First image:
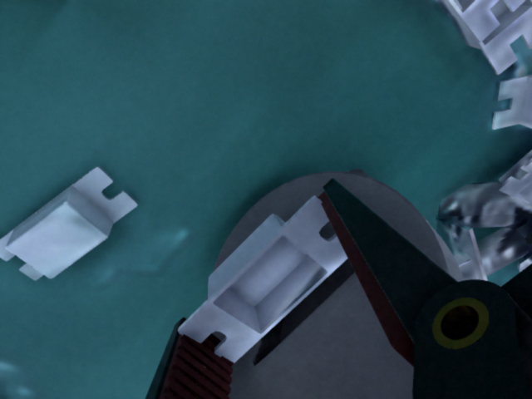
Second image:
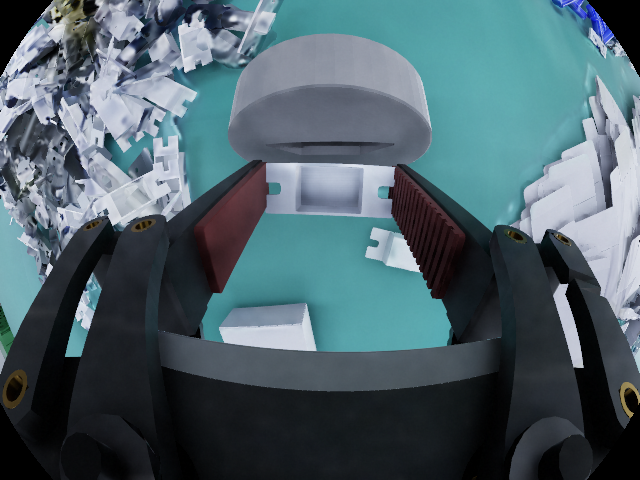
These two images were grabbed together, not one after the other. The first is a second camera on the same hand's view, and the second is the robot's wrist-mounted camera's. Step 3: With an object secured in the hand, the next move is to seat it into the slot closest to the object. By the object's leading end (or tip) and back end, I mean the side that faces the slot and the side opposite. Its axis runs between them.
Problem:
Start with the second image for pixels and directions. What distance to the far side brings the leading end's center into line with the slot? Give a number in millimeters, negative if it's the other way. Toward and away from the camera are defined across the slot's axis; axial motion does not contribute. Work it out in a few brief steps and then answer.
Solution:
The second image: leading end at [330, 162], slot at [330, 148]
The first image: leading end at [292, 293], slot at [302, 294]
Let g be the gap along the axis, d the offset away from the second image's camera, and s the offset to the right in the second image
s ≈ 0.1 mm
In the second image it looks 6.9 mm out along the axis: 0.91 g + 0.42 d = 6.9
In the first image it looks 1.1 mm across the axis (down is positive): -0.55 d + 0.84 s = 1.1
Solving: g = 8.4 mm, d = -1.8 mm
So: 1.8
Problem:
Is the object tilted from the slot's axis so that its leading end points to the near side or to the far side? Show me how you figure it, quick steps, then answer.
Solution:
If it were straight, the object would be seen about 68° from end-on
It's seen about 94° from end-on
Its back end leans 94 - 68 = 26° to the far side, so its leading end points to the near side
So: near side
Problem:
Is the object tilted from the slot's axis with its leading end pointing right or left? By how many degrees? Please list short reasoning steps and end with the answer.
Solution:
Leading end at [330, 162]
20 mm back along its center line: [329, 202]
If it were straight, that would be at [329, 202]
The difference has a component of 0.8 px left
At about 2.07 px/mm, that's 0.8 / 2.07 = 0.4 mm
Its back end leans asin(0.4 / 20) = 1° that way, so its leading end points right
So: 1 deg right
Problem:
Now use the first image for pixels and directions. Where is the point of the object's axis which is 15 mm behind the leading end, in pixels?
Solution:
[261, 270]
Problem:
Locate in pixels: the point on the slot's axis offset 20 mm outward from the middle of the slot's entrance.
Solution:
[270, 282]
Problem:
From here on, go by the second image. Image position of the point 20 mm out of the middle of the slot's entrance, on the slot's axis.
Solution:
[329, 186]
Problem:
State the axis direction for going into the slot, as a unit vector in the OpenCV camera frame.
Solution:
[0.01, -1.00, 0.06]
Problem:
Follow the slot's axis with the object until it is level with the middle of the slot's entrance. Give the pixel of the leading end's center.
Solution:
[330, 146]
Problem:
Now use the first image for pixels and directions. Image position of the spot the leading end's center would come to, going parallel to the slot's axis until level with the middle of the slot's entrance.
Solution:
[304, 298]
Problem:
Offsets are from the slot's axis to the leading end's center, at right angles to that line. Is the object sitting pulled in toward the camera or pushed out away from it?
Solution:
Pulled in toward the camera, 1.4 mm.
